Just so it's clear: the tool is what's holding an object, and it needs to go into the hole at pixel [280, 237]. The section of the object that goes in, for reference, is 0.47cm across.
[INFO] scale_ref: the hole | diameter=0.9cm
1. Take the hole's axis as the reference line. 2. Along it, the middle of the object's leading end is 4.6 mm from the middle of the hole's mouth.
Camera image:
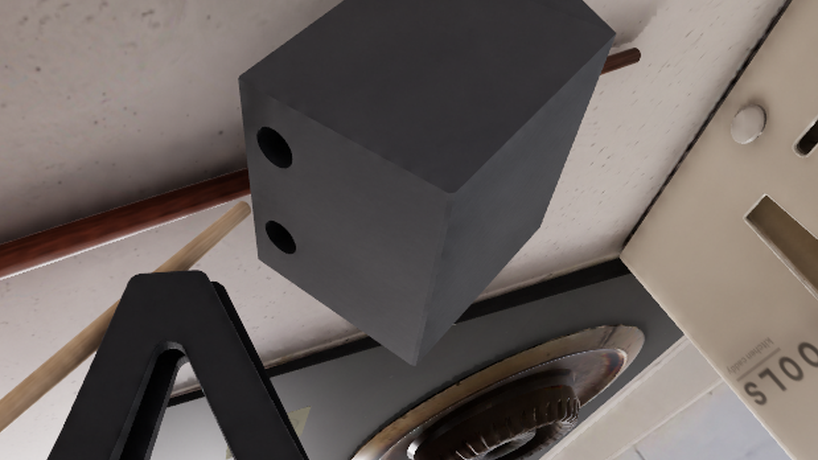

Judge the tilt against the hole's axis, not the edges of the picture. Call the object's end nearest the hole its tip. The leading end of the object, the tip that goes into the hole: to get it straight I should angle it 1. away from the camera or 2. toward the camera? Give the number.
1
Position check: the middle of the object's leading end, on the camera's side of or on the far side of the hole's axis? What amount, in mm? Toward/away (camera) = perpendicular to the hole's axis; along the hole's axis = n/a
7 mm to the camera's side
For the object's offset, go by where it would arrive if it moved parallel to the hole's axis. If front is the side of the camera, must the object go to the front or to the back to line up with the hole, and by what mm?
To the back, 7 mm.
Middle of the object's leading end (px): (247, 205)
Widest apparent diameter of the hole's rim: 41 px
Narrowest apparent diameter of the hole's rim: 19 px
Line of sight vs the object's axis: 71°
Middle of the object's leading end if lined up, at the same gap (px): (266, 250)
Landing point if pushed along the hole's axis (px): (262, 193)
